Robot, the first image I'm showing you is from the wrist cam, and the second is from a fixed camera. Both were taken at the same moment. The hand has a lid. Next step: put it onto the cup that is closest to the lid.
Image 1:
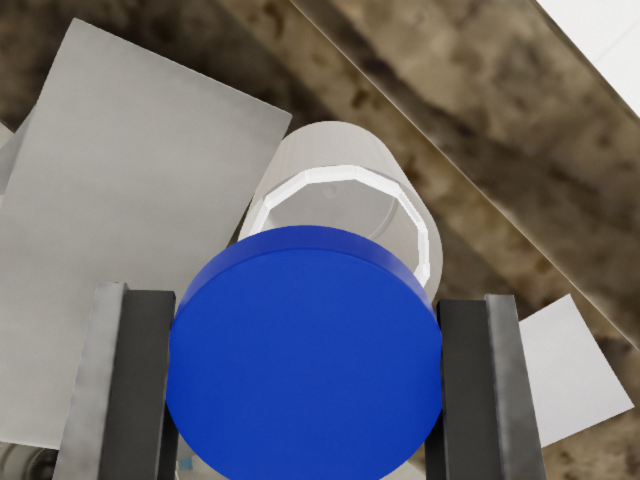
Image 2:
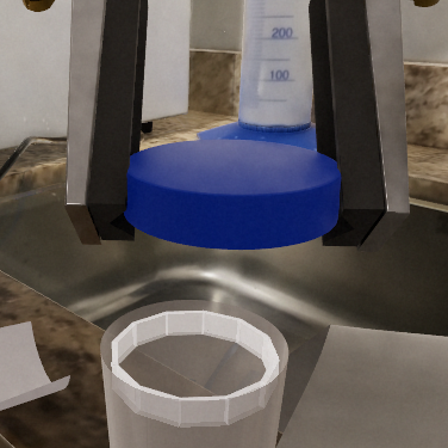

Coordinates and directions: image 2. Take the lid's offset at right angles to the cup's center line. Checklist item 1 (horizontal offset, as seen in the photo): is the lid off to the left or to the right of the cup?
Right
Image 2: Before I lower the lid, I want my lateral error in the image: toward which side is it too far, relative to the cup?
The right.
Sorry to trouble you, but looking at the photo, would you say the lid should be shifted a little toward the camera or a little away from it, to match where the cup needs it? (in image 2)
toward
